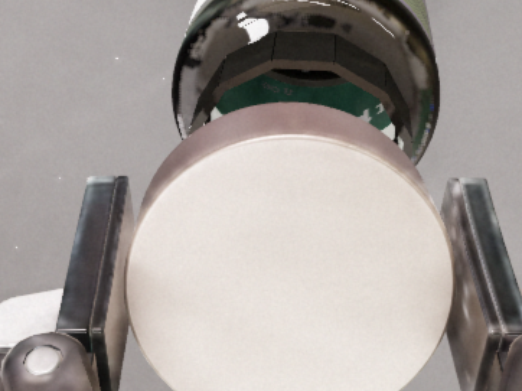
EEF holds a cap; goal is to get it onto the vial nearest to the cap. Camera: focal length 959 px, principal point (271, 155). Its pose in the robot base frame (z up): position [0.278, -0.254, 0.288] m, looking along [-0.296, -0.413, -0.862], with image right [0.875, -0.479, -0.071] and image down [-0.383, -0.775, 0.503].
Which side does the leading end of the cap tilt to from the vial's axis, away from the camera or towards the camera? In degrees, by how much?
Away, 10 degrees
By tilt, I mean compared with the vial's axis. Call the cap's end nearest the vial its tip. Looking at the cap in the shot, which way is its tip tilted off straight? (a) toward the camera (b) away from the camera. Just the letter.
b
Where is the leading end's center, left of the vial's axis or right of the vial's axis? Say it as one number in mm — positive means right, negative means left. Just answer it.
-1.0
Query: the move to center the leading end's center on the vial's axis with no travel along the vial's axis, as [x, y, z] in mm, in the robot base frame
[-0.2, -2.0, 0.0]
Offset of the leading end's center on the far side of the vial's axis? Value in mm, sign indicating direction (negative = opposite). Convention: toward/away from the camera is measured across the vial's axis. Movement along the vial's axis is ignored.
-1.8
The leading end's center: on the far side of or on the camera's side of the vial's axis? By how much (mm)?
Camera's side, 1.8 mm
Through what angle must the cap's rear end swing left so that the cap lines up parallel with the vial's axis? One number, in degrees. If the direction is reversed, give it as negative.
4
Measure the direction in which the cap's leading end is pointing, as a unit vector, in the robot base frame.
[-0.16, -0.11, -0.98]
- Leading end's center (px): (286, 244)
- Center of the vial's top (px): (299, 161)
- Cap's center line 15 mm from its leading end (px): (289, 284)
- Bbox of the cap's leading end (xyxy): [136, 101, 436, 373]
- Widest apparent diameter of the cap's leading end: 300 px
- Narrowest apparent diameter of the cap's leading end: 270 px
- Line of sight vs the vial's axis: 31 degrees
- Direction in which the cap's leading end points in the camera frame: [-0.02, -0.35, 0.94]
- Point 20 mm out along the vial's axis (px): (294, 214)
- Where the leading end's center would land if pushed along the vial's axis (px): (295, 153)
